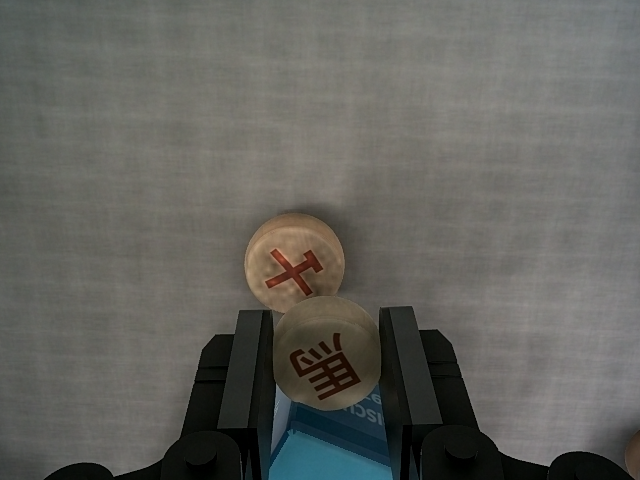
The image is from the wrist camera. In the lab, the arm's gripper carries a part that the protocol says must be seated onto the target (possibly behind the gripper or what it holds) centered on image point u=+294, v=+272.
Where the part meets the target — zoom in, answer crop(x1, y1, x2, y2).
crop(140, 170, 450, 480)
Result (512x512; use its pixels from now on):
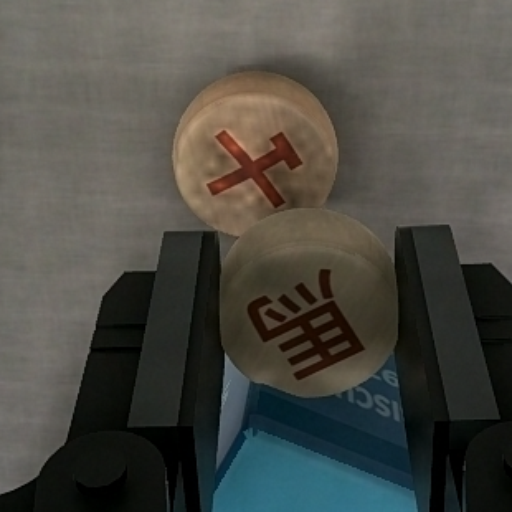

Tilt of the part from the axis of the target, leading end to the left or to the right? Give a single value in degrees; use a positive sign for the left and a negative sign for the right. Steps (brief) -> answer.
Leading end at (307, 282)
10 mm back along its center line: (308, 323)
If it were straight, that would be at (308, 322)
The difference has a component of 0.0 px to the right
At about 7.62 px/mm, that's 0.0 / 7.62 = 0.0 mm
Its tail end leans asin(0.0 / 10) = 0° that way
Answer: 0

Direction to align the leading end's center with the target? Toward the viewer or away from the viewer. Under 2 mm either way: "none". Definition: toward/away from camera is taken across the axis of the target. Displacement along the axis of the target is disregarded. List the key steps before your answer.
Leading end at (307, 282), target at (254, 169)
Gap along the axis ≈ 15.8 mm
Pushed straight on, it lands at (306, 227)
Its miss has a component of 56.7 px away from the viewer
Scale that way ≈ 5.88 px/mm
Offset = 56.7 / 5.88 = 9.6 mm
Answer: Toward
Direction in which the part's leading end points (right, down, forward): [-0.01, -0.39, 0.92]
